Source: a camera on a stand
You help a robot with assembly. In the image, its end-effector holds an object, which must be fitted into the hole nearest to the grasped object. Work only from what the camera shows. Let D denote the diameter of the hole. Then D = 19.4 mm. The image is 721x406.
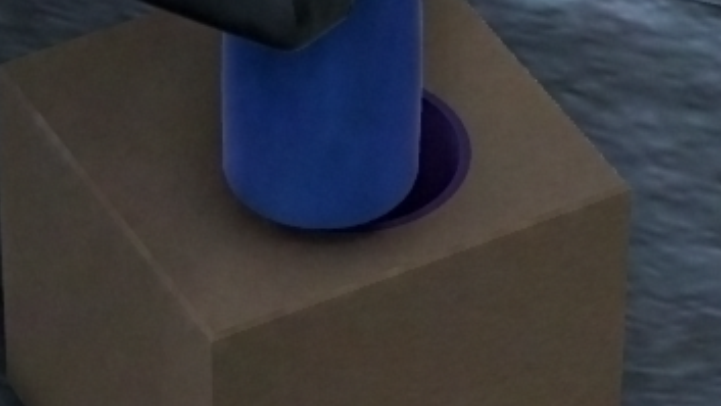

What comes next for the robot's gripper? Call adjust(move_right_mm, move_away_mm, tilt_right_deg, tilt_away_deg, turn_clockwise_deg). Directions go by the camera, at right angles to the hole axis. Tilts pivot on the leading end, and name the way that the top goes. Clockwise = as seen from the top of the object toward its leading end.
adjust(2.3, 4.7, 0, 1, 0)
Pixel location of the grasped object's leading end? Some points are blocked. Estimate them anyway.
(320, 164)
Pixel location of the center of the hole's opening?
(347, 150)
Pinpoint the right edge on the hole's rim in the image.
(460, 151)
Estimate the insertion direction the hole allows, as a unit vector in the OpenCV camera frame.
[-0.06, 0.71, 0.70]
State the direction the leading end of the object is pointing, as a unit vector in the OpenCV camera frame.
[-0.07, 0.70, 0.71]
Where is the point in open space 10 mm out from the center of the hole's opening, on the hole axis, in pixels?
(348, 61)
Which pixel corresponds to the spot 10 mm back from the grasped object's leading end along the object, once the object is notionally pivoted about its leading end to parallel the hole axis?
(321, 74)
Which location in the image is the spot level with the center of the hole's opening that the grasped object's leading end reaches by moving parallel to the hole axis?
(320, 186)
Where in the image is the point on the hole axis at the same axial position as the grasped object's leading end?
(347, 128)
